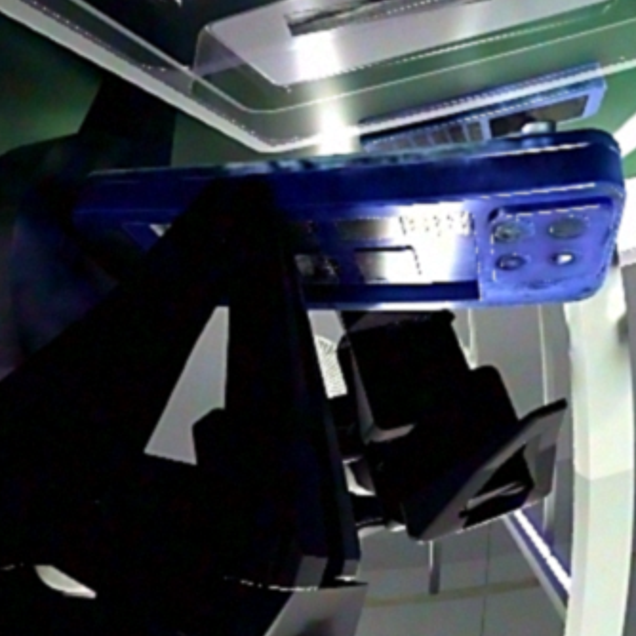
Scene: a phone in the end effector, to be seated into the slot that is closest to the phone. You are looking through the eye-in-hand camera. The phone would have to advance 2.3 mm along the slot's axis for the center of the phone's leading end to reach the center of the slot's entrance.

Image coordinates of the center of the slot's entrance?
(119, 282)
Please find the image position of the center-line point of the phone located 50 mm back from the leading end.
(284, 244)
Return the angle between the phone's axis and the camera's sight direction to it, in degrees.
54.7 deg
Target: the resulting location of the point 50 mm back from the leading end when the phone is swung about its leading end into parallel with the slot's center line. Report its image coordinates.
(285, 221)
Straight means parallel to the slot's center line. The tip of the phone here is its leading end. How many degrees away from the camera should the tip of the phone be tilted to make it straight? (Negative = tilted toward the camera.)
-2.1°
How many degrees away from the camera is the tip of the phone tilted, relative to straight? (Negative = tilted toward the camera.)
2.1°
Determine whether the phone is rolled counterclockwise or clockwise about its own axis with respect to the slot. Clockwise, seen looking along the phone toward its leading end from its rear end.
Counterclockwise
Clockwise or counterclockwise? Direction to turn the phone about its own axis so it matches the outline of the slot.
Clockwise
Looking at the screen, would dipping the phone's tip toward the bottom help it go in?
Yes
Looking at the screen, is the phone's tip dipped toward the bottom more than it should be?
No
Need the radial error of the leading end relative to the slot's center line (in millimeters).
11.6 mm
